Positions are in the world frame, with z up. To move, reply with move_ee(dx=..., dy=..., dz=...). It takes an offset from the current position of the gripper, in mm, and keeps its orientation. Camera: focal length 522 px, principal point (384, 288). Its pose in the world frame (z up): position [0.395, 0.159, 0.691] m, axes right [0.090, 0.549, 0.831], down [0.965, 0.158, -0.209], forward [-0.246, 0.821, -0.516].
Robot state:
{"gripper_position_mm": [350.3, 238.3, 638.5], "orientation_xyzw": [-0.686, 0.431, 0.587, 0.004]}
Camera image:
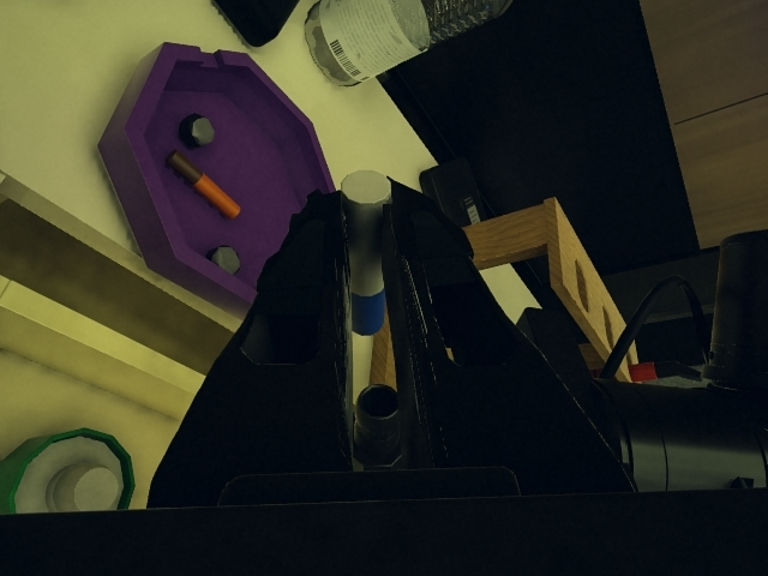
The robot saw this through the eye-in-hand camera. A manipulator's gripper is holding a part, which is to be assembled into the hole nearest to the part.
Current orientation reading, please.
[-0.686, 0.431, 0.587, 0.004]
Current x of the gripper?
350.3 mm
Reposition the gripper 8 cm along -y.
move_ee(dx=0.0, dy=-80.0, dz=0.0)
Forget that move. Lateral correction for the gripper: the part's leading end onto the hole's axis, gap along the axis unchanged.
move_ee(dx=-1.3, dy=3.7, dz=3.2)
